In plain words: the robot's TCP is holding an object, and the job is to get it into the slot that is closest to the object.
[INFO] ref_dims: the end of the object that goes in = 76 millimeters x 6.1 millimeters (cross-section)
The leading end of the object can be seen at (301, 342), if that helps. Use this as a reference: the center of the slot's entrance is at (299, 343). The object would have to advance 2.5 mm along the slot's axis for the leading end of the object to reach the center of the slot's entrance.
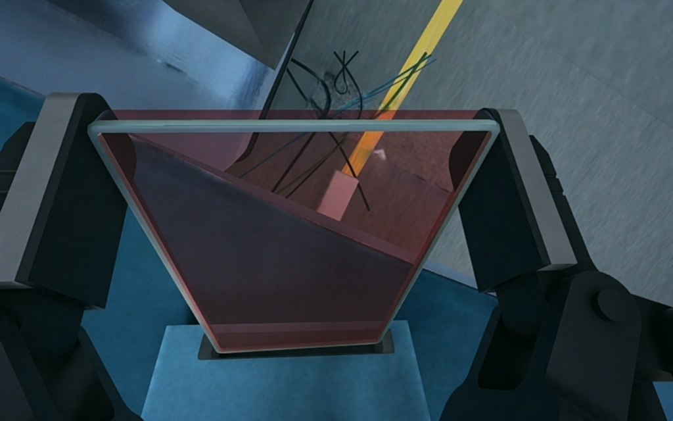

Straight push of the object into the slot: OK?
Not yet. Tilt the object's rear end 3.2° further from the camera, pivoting on its leading end. Then guide it straight in.
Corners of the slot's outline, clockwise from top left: (214, 334), (380, 330), (384, 352), (209, 358)
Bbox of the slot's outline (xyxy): [209, 330, 384, 358]
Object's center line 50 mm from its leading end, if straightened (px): (306, 285)
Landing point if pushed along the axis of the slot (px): (301, 345)
